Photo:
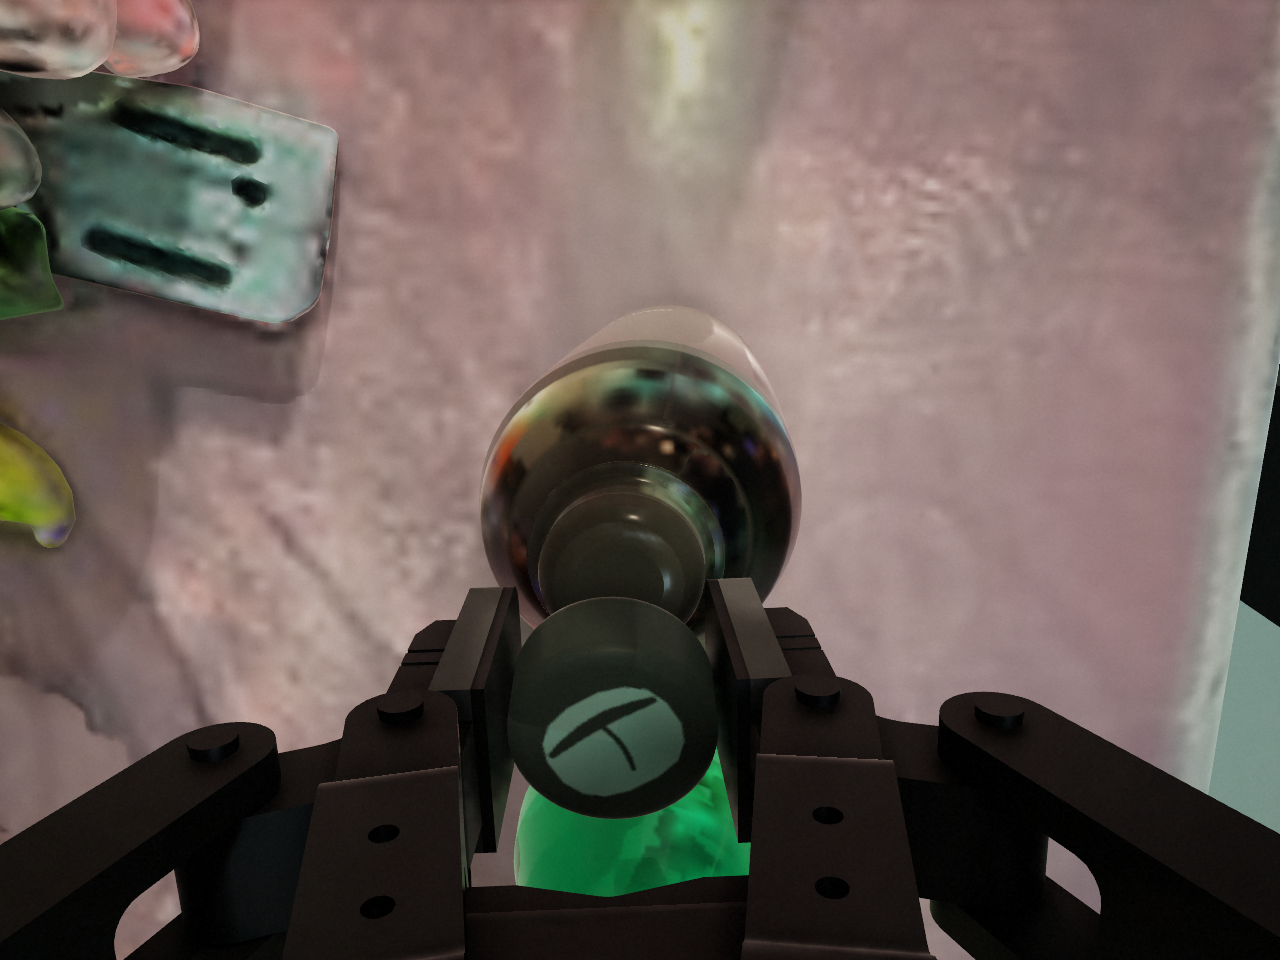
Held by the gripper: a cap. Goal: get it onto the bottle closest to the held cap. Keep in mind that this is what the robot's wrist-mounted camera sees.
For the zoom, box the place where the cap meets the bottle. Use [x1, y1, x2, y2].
[300, 410, 810, 920]
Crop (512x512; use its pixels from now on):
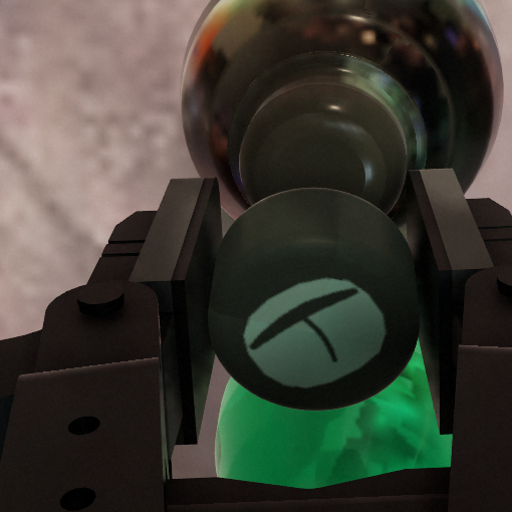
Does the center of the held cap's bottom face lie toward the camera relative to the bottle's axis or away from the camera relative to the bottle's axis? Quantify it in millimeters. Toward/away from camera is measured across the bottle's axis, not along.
away, 12.2 mm
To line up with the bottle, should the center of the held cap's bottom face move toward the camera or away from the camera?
toward
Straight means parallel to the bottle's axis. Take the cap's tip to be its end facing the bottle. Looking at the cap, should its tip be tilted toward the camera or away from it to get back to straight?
away
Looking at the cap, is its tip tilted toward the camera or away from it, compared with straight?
toward
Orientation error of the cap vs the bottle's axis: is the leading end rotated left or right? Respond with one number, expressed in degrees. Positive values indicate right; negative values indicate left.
-5.6
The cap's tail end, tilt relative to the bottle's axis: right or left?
right
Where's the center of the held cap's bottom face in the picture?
(315, 268)
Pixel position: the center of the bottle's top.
(319, 178)
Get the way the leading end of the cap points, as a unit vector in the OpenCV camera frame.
[-0.03, -0.39, 0.92]
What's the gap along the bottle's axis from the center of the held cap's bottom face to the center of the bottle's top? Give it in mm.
5.0 mm
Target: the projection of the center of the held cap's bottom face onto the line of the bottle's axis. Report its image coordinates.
(317, 190)
